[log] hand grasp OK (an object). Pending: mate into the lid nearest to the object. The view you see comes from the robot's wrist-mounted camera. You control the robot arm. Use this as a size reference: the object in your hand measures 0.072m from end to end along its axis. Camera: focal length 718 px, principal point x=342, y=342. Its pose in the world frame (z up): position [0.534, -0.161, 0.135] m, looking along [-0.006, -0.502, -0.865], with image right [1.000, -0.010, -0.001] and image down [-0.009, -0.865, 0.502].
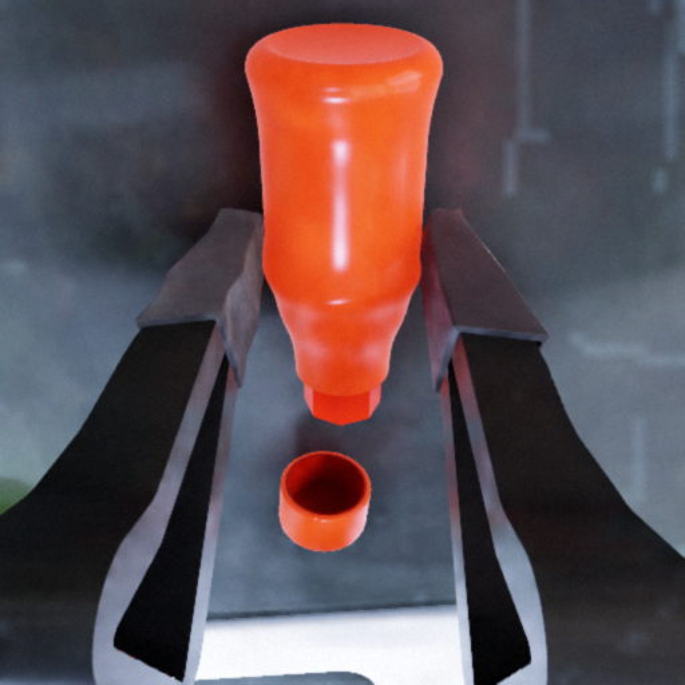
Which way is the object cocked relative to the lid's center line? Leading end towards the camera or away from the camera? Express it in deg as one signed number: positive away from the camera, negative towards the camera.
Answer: -1
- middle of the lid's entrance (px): x=326, y=483
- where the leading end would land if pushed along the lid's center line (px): x=333, y=469
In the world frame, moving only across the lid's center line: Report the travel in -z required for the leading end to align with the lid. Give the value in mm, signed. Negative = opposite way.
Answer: -4.2
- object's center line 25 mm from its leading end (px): x=342, y=300
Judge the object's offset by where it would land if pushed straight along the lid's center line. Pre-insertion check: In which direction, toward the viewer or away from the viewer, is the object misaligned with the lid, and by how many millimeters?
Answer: Away from the viewer, 4.3 mm
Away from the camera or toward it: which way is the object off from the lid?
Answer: away
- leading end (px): x=342, y=399
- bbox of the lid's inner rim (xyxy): [287, 454, 364, 513]
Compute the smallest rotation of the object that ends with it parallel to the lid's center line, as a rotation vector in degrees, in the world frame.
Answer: [1, 1, -5]
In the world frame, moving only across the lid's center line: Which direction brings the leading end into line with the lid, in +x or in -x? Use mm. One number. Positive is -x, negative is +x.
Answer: 1.7
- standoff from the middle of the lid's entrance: 21.4 mm
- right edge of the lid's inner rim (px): x=364, y=487
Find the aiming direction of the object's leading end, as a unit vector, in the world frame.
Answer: [-0.02, -0.99, -0.11]
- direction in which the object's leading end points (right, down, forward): [0.00, 0.81, 0.59]
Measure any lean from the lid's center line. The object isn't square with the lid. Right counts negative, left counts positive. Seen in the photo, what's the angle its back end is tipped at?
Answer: 5°
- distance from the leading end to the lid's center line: 4.5 mm
